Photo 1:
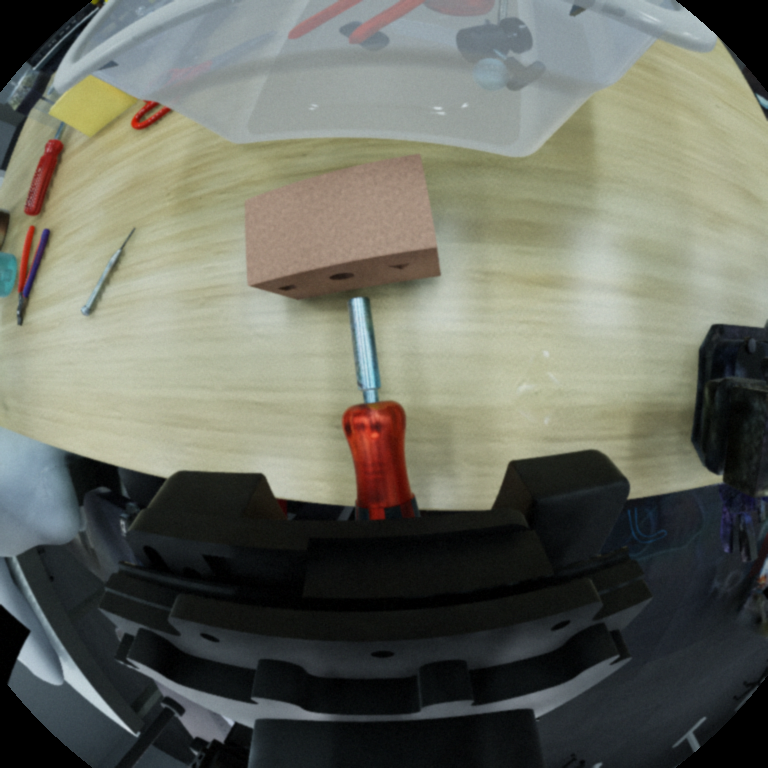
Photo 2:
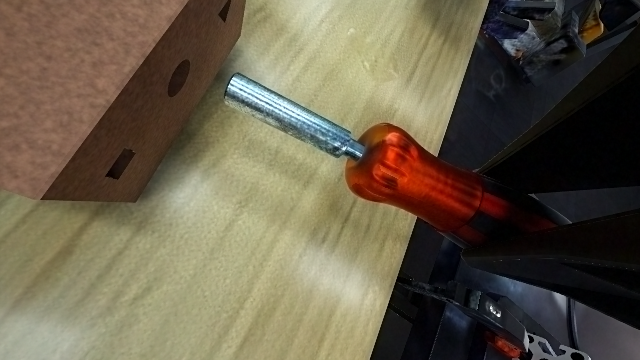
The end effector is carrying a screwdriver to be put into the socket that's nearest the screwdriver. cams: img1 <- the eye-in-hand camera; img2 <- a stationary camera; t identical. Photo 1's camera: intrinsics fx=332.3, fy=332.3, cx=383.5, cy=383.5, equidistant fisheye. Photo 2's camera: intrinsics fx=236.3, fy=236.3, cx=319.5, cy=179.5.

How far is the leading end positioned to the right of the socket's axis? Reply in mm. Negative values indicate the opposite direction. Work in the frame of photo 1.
6
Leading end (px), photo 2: (230, 87)
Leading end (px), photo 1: (358, 299)
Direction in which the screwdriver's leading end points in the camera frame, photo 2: [-0.88, -0.40, -0.24]
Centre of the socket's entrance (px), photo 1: (341, 276)

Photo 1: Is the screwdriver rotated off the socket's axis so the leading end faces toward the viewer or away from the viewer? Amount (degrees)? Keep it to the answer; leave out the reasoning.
Away, 6°

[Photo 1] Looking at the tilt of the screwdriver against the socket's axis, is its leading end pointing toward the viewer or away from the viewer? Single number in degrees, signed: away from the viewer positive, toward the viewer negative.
6
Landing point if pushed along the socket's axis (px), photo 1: (355, 274)

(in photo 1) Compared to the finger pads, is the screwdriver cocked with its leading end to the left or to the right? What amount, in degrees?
Left, 4°
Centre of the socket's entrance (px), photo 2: (179, 78)
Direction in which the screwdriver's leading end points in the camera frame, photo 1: [-0.13, -0.99, 0.03]
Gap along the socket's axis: 12 mm
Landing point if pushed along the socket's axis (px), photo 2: (191, 64)
